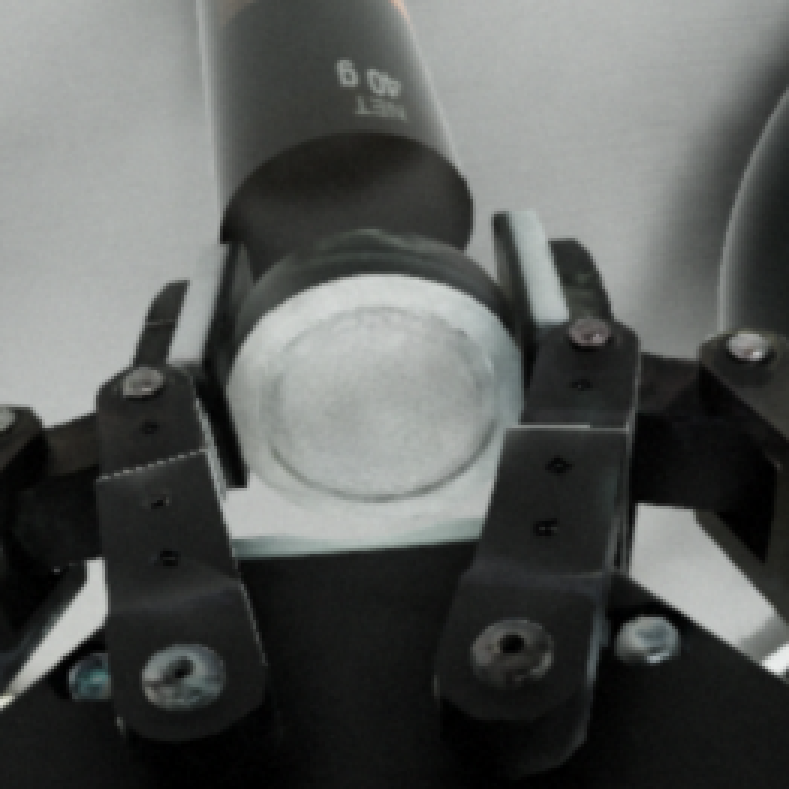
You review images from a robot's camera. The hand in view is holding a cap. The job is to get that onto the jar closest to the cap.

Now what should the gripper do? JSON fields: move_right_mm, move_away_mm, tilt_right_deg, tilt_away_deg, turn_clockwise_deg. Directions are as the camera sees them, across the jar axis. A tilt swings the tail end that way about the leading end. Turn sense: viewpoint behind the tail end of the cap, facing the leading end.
{"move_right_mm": -0.1, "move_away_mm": -0.1, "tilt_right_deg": 5, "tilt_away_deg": 15, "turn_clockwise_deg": 0}
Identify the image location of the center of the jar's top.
(348, 234)
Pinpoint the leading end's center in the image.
(375, 356)
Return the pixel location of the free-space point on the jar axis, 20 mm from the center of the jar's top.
(368, 326)
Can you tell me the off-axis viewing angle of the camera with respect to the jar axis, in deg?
43°
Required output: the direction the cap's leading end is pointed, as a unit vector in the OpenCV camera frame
[0.01, -0.51, 0.86]
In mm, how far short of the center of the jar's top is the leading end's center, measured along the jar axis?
25.7 mm
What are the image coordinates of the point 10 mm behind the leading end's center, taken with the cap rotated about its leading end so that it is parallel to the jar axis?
(387, 410)
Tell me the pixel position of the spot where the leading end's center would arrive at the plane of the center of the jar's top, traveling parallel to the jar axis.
(348, 234)
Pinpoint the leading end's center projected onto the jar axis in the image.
(374, 355)
